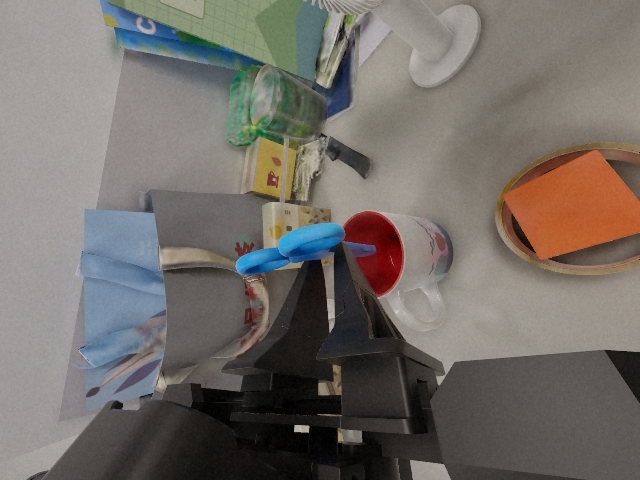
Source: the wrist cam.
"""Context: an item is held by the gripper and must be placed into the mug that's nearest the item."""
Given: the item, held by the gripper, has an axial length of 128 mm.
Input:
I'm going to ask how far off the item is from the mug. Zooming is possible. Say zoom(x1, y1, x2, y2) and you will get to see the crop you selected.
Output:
zoom(320, 170, 480, 330)
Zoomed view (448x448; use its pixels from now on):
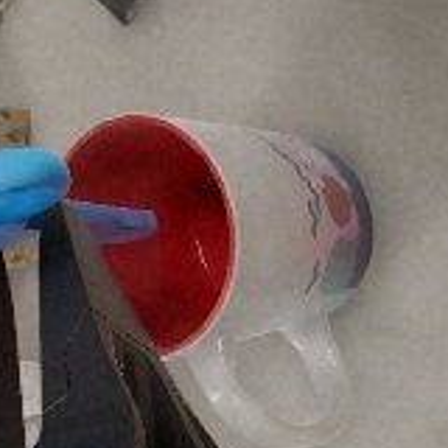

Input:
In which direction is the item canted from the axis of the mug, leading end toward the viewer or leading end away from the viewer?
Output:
away

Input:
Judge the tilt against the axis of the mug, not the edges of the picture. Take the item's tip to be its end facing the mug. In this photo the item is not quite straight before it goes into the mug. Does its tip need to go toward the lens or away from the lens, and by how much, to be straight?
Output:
Toward the lens, 17°

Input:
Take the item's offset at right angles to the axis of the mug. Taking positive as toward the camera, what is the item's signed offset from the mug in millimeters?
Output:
+8.7 mm

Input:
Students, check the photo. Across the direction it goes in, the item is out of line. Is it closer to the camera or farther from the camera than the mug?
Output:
Closer

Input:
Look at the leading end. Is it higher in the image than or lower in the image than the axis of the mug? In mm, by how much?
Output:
higher, 2.8 mm

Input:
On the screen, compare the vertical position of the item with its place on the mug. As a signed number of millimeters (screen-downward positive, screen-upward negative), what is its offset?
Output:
-2.8 mm
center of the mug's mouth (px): [125, 236]
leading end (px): [144, 227]
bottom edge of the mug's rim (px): [132, 354]
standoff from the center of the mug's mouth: 0.7 mm
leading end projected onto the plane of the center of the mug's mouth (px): [145, 227]
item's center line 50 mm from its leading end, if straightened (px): [26, 232]
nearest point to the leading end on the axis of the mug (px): [124, 236]
